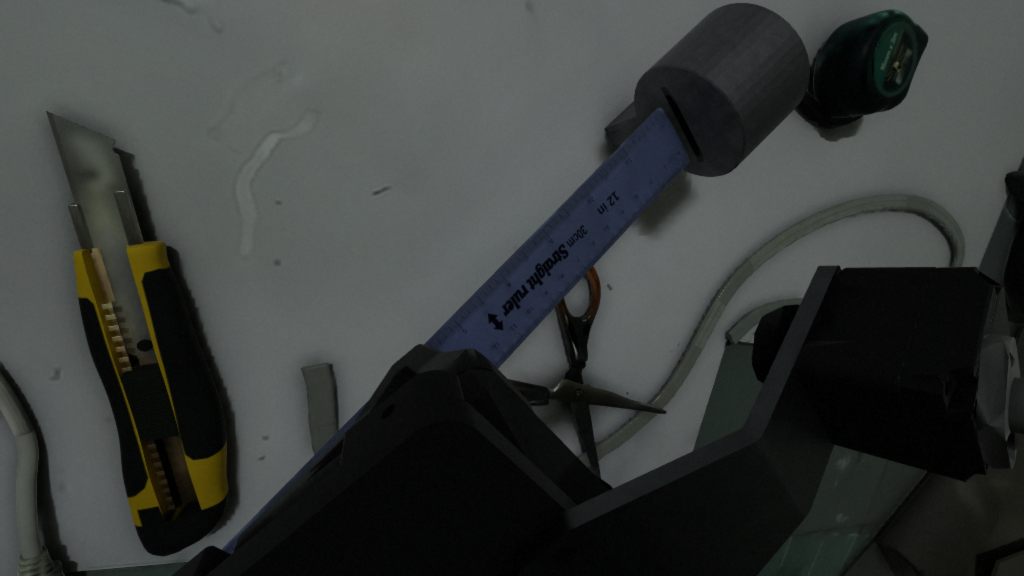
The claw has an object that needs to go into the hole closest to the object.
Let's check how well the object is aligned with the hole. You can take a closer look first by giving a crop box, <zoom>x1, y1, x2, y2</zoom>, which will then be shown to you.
<zoom>530, 80, 790, 340</zoom>
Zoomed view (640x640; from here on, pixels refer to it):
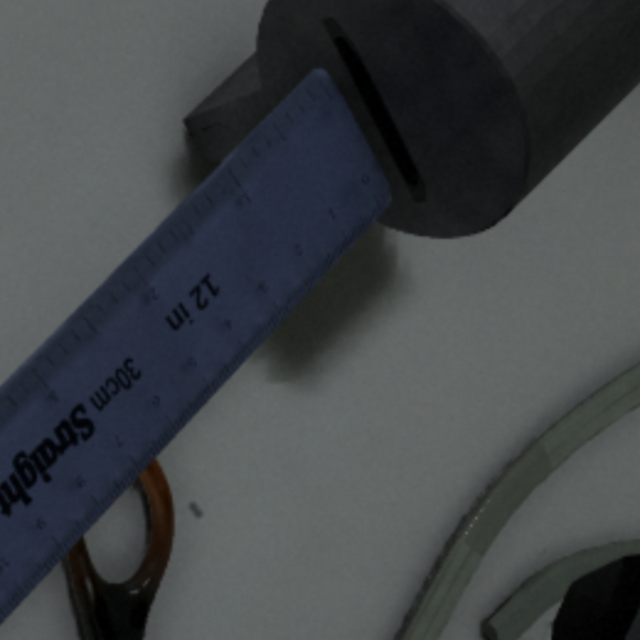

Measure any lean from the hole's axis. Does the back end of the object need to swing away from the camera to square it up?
Yes

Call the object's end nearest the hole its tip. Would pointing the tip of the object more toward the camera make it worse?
No

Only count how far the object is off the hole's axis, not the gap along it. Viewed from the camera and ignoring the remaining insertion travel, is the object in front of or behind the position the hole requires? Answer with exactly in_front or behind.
behind

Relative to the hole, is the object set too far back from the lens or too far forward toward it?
Too far back from the lens, 2 mm.
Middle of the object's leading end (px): (359, 132)
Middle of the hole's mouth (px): (379, 113)
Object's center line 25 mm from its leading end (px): (276, 219)
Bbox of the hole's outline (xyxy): [336, 37, 416, 185]
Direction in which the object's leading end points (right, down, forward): [0.68, -0.71, 0.19]
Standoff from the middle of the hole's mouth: 4 mm
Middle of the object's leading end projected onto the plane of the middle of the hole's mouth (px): (375, 117)
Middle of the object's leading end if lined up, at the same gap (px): (363, 128)
